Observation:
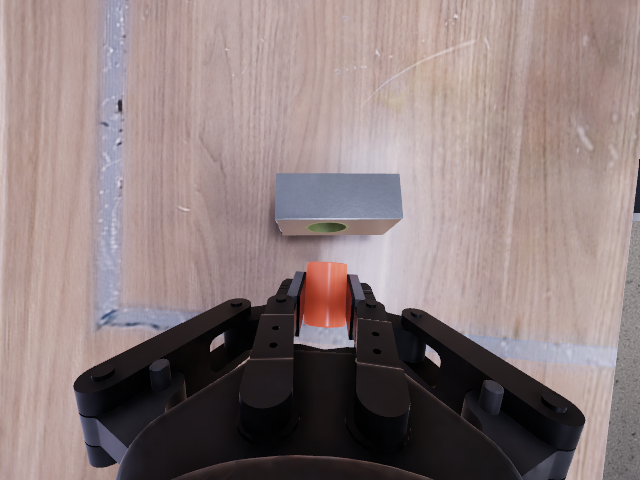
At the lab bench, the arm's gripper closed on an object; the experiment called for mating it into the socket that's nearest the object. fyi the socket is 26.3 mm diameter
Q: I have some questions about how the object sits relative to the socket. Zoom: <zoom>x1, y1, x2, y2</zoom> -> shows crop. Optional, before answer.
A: <zoom>250, 160, 450, 360</zoom>
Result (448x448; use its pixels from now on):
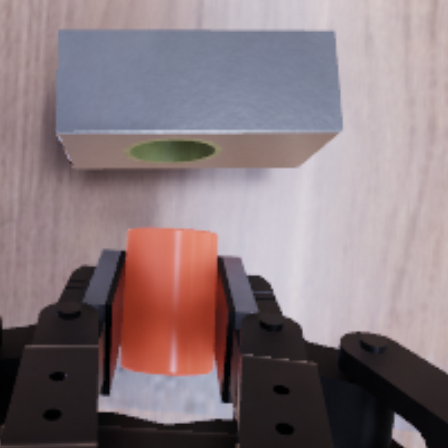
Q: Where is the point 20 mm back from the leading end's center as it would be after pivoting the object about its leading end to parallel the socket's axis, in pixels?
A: [174, 307]
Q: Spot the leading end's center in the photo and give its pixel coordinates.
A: [172, 232]
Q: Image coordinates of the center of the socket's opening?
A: [172, 151]
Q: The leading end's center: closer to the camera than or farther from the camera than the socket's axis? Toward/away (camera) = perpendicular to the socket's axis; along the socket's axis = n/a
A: Closer
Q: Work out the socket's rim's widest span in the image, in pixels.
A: 86
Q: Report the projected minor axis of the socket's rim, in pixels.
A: 22
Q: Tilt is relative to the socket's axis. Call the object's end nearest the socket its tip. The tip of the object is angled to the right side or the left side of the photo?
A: It is angled to the right side.
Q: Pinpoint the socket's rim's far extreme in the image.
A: [172, 162]
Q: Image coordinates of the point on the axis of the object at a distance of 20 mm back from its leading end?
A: [169, 307]
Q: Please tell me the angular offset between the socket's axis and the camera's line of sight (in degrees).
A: 75
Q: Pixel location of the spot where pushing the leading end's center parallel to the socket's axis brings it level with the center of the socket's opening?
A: [170, 139]
